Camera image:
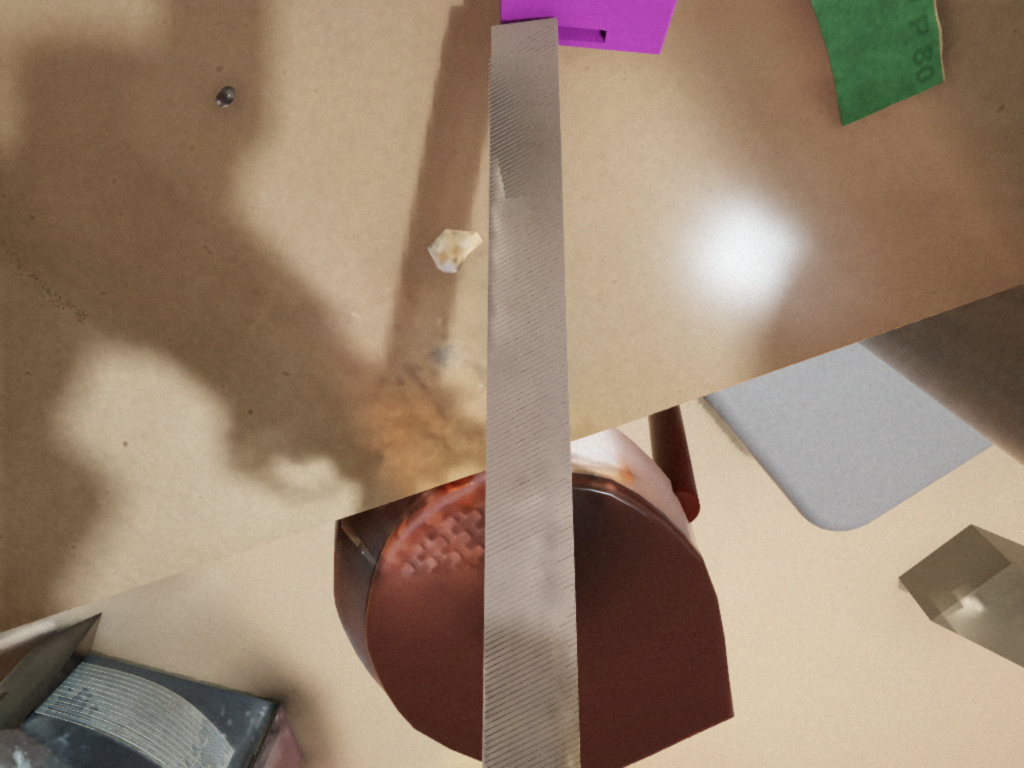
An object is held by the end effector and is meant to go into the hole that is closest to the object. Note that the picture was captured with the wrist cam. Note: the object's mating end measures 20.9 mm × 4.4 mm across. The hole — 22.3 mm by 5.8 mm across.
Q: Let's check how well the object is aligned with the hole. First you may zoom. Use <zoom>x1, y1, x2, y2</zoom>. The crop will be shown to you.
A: <zoom>400, 0, 690, 290</zoom>
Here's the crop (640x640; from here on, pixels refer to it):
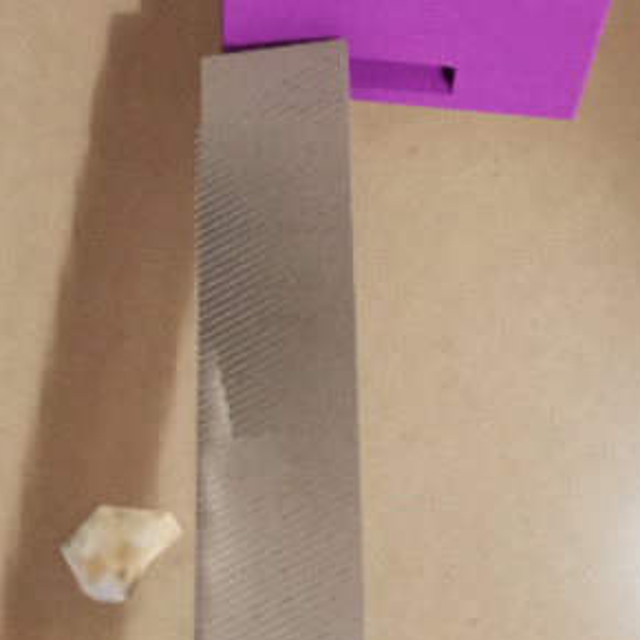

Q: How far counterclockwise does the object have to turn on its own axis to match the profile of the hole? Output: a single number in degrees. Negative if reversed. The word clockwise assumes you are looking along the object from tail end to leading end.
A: -7

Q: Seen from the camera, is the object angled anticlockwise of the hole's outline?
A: Yes

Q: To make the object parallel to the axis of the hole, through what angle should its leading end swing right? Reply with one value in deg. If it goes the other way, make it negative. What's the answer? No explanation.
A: 5

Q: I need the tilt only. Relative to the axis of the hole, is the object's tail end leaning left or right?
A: right

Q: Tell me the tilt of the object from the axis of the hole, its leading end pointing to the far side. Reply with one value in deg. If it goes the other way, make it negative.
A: -1

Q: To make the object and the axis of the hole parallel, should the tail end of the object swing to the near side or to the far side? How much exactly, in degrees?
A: near side, 1 deg

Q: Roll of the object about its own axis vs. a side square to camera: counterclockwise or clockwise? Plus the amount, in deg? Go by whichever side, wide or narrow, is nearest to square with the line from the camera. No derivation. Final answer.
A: counterclockwise, 6 deg

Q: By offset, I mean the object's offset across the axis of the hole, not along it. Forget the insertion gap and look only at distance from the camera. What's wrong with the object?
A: Too close to the camera.

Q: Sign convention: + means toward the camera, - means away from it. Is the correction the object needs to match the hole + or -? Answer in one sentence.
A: The correction is -.

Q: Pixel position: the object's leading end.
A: (275, 53)

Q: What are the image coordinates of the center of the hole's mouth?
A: (374, 74)

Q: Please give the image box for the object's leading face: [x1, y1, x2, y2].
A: [201, 37, 348, 68]

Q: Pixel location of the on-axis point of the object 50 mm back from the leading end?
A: (275, 391)

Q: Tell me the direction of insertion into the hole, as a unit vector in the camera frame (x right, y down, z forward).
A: [0.10, -0.97, 0.22]

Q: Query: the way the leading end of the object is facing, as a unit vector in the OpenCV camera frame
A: [0.00, -0.98, 0.20]

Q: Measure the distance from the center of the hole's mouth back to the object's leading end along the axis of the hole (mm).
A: 3 mm

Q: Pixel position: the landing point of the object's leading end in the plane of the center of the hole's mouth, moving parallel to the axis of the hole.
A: (277, 35)
